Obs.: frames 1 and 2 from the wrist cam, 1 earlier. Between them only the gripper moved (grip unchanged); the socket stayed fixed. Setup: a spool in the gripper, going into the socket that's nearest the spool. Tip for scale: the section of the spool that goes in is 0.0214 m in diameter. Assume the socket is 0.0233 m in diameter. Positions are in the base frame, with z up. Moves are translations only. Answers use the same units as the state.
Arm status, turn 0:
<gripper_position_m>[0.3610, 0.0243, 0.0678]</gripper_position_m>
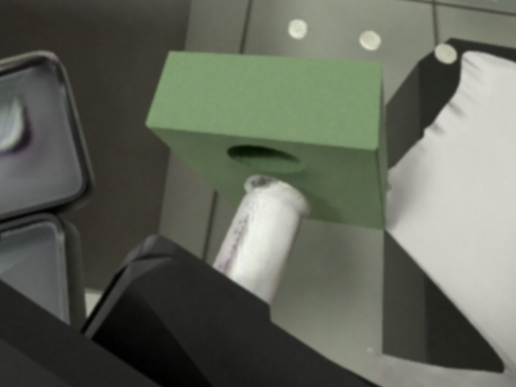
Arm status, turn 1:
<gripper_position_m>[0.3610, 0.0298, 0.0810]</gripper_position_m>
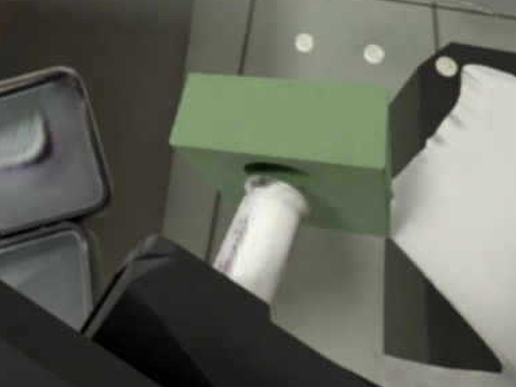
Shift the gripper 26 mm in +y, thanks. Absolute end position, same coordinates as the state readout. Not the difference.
[0.3610, 0.0558, 0.0810]
